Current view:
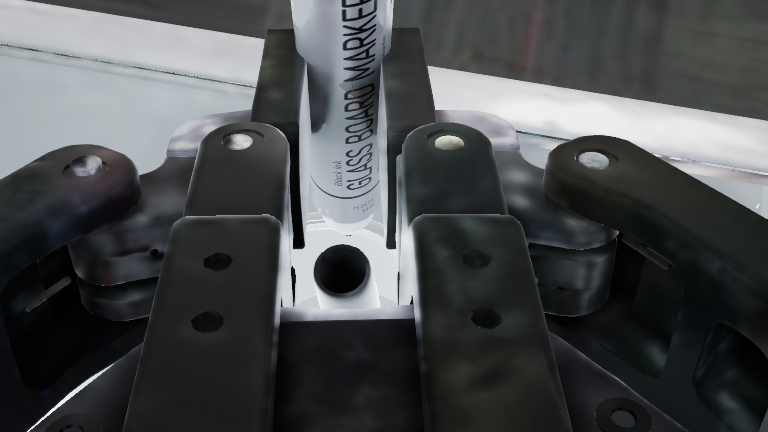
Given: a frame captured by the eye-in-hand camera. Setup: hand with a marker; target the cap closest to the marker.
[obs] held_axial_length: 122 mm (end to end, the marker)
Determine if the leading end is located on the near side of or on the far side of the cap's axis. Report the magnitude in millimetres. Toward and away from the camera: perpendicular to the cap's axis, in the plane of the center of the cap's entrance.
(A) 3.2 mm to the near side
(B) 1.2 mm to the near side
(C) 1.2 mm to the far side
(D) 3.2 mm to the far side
B

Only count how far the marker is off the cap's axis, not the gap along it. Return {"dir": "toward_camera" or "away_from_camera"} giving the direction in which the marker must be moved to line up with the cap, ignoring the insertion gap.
{"dir": "away_from_camera"}

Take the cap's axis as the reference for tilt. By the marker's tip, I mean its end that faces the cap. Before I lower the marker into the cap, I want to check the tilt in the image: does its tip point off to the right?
No

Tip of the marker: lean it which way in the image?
Right
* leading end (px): (348, 233)
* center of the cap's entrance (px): (341, 270)
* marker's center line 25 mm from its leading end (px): (347, 189)
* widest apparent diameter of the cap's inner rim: 49 px
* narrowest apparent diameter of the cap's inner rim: 45 px
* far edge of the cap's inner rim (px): (336, 248)
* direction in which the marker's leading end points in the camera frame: [-0.03, 0.40, 0.92]
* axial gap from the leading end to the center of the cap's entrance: 27.6 mm
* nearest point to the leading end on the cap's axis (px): (332, 232)
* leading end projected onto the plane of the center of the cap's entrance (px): (356, 271)
